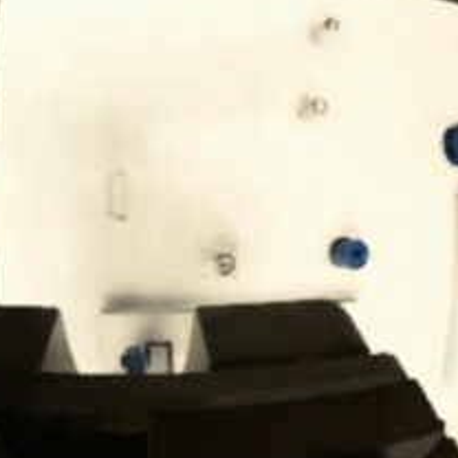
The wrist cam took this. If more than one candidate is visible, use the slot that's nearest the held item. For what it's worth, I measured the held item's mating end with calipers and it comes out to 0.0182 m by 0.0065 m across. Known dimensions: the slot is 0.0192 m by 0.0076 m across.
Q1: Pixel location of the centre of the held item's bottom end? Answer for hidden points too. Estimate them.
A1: [136, 365]
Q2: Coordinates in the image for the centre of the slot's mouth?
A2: [159, 367]
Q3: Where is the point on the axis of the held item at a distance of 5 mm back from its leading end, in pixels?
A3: [136, 371]
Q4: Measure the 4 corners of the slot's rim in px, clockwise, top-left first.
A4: [149, 346], [168, 346], [167, 387], [150, 387]
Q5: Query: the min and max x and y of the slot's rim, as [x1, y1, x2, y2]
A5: [149, 346, 168, 387]
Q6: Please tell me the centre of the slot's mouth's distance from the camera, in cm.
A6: 18.4 cm
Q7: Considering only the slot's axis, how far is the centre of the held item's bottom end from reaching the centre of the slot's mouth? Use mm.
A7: Hard to tell from this far: probably 0 to 19 mm. A closer look would settle it.
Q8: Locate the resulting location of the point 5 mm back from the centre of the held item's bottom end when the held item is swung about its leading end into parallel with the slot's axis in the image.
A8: [136, 370]
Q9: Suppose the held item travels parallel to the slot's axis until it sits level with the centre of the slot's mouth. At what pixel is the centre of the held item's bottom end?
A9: [136, 362]
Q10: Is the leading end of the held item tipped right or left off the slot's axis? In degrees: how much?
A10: Can't tell exactly from this view: somewhere between 11 degrees left and 18 degrees right. A closer look or another angle would help.
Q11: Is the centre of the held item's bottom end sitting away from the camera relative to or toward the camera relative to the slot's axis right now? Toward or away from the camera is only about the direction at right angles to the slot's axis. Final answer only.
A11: toward
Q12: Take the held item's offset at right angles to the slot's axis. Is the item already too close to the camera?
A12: Yes
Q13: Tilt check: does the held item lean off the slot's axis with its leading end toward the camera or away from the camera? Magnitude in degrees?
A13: Hard to tell from this view: somewhere between 26 degrees toward and 7 degrees away. A closer look or another angle would help.
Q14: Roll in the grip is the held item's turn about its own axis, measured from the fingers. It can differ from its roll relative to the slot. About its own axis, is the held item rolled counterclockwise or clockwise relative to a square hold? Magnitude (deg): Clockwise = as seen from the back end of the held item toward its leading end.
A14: counterclockwise, 9 degrees
